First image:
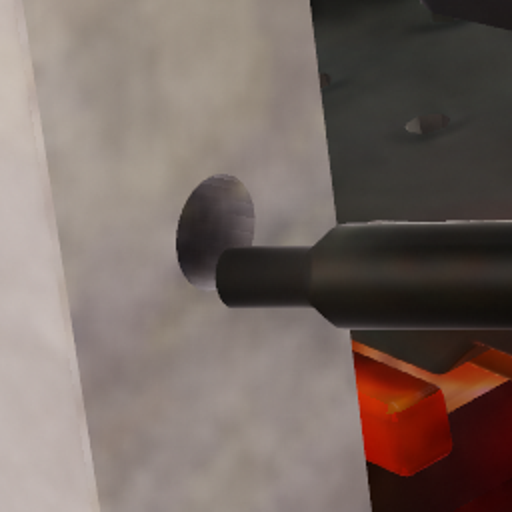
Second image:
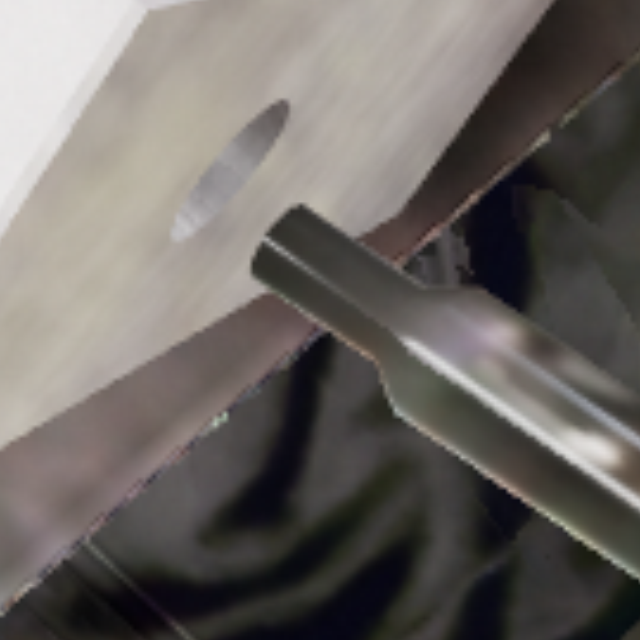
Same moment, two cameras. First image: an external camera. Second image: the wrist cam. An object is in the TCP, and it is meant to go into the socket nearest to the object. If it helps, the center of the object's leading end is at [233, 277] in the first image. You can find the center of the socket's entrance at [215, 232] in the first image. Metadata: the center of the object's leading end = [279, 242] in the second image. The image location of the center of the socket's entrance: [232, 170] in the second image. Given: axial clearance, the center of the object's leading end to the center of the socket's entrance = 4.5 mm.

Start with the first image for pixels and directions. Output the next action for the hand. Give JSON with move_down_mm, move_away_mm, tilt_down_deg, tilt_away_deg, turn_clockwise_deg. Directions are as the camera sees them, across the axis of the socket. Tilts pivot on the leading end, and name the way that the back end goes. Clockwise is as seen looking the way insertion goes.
{"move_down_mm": -3.9, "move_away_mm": 1.4, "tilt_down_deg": 10, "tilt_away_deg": -3, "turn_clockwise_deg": 0}
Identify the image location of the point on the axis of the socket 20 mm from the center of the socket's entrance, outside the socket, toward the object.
[374, 265]
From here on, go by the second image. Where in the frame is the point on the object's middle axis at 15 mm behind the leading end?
[463, 367]
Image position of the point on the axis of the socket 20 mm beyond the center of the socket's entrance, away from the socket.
[477, 365]
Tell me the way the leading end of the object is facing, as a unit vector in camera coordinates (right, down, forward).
[-0.83, -0.56, 0.06]
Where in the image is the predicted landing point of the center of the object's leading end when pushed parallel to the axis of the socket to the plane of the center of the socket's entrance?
[224, 198]
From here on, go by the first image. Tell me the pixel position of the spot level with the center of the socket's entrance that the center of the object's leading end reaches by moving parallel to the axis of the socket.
[198, 269]
